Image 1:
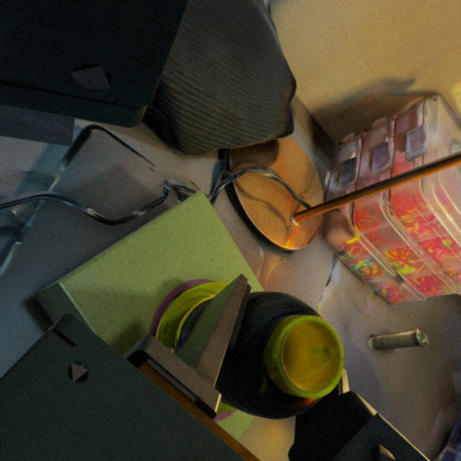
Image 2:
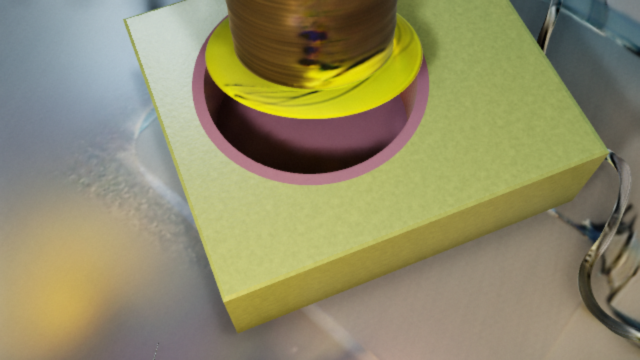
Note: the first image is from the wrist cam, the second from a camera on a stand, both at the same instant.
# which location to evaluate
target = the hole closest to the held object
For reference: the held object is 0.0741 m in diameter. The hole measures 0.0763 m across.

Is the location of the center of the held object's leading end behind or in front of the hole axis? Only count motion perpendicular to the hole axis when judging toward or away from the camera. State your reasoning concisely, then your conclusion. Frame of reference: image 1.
Image 1: leading end at [217, 344], hole at [208, 347]
Image 2: leading end at [314, 50], hole at [310, 78]
Let g be the gap along the axis, d the offset away from image 1's camera, and s the offset downward in image 1
s ≈ -0.7 mm
In image 1 it looks 5.3 mm out along the axis: 0.62 g + 0.79 d = 5.3
In image 2 it looks 9.4 mm out along the axis: 0.56 g - 0.81 d + 0.2 s = 9.4
Solving: g = 12.5 mm, d = -3.1 mm
Final answer: in front
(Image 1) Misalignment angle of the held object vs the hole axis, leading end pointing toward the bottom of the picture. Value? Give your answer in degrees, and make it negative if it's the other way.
-4
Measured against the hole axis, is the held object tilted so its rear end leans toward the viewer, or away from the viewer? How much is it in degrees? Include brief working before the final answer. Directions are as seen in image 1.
If it were straight, the held object would be seen about 39° from end-on
It's seen about 21° from end-on
Its rear end leans 39 - 21 = 18° toward the viewer, so its leading end points away from the viewer
Final answer: toward, 18°
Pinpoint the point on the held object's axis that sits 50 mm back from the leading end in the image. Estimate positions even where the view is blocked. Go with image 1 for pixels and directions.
[254, 348]
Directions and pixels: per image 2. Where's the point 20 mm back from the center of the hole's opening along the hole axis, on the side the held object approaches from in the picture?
[309, 44]
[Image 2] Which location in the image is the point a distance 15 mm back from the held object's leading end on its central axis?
[313, 12]
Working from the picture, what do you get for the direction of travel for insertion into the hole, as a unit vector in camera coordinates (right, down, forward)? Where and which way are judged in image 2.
[0.00, 0.43, 0.90]
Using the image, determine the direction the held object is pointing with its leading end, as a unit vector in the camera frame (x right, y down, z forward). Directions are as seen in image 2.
[0.01, 0.71, 0.71]
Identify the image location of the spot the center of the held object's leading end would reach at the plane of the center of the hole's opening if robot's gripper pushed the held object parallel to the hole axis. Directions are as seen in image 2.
[314, 71]
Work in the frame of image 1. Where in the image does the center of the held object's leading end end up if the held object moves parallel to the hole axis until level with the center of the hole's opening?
[204, 346]
